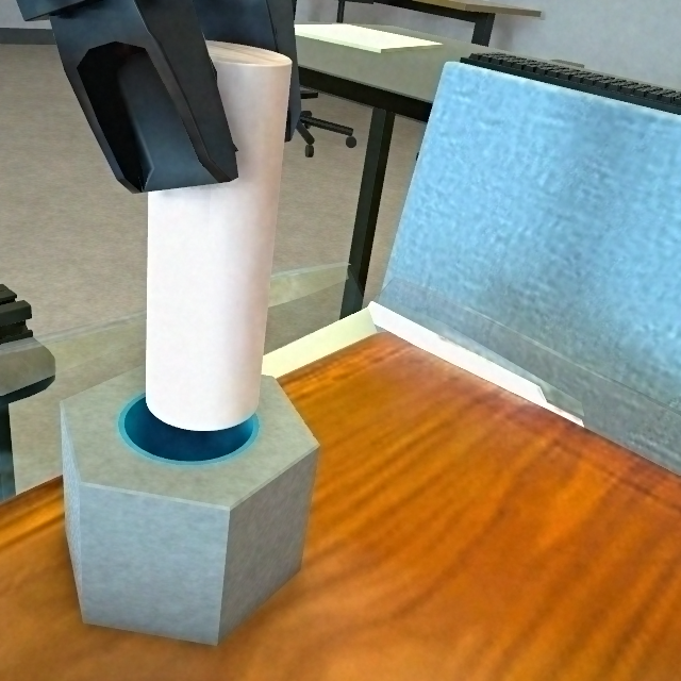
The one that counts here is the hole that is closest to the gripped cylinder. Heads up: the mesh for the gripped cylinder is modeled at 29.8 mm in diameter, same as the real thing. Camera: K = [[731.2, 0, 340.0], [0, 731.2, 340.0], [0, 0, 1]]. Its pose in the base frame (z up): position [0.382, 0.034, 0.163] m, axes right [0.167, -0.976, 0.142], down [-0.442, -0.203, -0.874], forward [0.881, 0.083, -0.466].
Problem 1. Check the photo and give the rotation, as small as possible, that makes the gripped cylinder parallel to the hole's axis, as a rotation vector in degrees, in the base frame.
[0, 0, 0]
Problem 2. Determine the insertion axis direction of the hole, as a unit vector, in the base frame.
[0.00, 0.00, -1.00]
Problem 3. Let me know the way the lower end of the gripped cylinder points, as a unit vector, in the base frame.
[0.00, -0.01, -1.00]
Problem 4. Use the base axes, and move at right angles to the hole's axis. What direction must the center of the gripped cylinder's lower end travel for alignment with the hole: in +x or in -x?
-x
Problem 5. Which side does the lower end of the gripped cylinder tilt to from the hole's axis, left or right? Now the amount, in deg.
0°
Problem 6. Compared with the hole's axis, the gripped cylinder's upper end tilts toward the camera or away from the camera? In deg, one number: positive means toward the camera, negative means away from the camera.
0
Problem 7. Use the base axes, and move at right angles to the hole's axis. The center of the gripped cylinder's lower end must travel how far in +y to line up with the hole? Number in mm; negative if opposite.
2
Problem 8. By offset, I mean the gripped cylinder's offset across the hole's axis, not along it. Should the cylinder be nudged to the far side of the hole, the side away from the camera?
No
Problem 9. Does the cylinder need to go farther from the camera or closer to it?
Closer to the camera, by 3 mm.
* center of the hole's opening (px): (190, 421)
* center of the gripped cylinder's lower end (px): (202, 399)
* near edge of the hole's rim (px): (187, 461)
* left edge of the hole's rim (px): (124, 419)
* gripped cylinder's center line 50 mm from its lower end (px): (212, 222)
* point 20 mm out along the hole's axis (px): (193, 357)
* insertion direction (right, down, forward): [-0.14, 0.87, 0.47]
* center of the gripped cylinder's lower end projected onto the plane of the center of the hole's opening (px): (201, 416)
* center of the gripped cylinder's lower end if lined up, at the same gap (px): (191, 403)
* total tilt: 0°
